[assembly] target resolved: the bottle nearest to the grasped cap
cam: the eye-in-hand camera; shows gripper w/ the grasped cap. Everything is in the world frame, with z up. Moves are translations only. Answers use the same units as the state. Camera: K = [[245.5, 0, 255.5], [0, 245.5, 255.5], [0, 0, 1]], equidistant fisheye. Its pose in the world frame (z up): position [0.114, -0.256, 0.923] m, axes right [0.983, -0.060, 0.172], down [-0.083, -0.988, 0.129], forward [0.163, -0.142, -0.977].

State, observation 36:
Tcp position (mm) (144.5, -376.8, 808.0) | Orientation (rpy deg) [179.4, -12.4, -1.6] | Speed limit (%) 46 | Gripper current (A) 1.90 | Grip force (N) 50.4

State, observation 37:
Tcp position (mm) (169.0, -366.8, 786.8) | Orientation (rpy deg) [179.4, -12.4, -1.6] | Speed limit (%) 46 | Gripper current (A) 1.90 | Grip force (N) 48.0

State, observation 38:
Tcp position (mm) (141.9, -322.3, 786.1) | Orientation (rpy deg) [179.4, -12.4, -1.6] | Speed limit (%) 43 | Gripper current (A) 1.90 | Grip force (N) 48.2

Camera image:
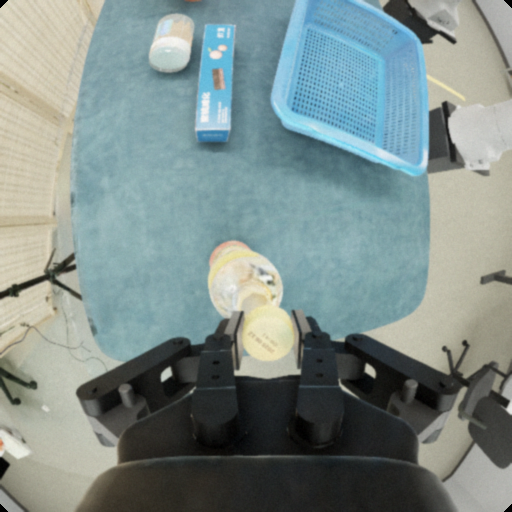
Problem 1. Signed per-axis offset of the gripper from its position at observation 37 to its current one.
(-27.1, 44.5, -0.7)

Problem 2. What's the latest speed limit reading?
43%

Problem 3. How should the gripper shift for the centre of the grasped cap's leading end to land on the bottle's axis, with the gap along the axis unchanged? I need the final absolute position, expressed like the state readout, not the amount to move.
(138.9, -317.1, 786.1)
